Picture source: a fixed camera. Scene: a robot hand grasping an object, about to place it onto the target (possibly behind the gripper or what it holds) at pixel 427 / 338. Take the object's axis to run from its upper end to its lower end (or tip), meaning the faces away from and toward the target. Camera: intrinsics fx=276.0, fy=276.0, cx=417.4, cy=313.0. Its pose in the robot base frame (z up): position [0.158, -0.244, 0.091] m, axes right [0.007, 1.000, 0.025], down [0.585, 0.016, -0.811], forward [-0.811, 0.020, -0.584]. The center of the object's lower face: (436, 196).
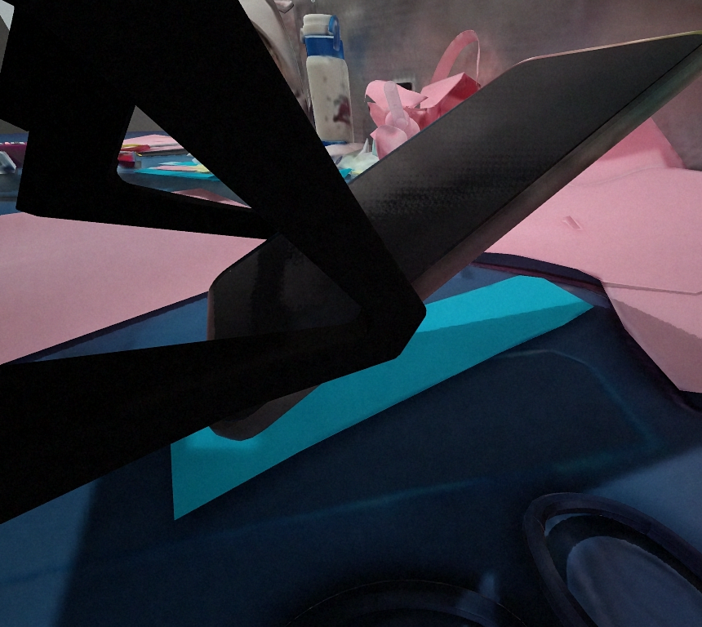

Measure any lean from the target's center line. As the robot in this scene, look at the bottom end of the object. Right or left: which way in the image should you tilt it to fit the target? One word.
left
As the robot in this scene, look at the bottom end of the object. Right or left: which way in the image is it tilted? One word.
right
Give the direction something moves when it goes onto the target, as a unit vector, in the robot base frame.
[0.00, 0.00, -1.00]
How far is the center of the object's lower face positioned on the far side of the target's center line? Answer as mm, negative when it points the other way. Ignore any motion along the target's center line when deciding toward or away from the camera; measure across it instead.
0
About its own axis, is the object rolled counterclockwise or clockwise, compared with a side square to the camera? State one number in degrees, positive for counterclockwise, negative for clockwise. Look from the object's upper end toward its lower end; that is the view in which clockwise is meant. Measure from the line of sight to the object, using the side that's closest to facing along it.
27
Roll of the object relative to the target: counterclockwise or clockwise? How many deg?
0°
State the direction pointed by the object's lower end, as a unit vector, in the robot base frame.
[-0.23, 0.39, -0.89]
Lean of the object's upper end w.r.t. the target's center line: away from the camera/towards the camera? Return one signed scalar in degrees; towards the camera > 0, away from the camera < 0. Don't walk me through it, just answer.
16
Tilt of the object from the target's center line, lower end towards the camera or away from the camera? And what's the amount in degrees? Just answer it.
16° away
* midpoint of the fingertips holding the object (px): (349, 265)
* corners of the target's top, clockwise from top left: (174, 384), (525, 269), (599, 306), (157, 527)
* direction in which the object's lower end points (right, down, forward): [0.37, 0.60, 0.71]
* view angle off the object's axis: 64°
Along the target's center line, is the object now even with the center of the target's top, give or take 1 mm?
no
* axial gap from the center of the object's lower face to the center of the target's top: 66 mm
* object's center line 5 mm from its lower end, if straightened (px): (437, 180)
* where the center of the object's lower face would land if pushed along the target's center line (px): (427, 338)
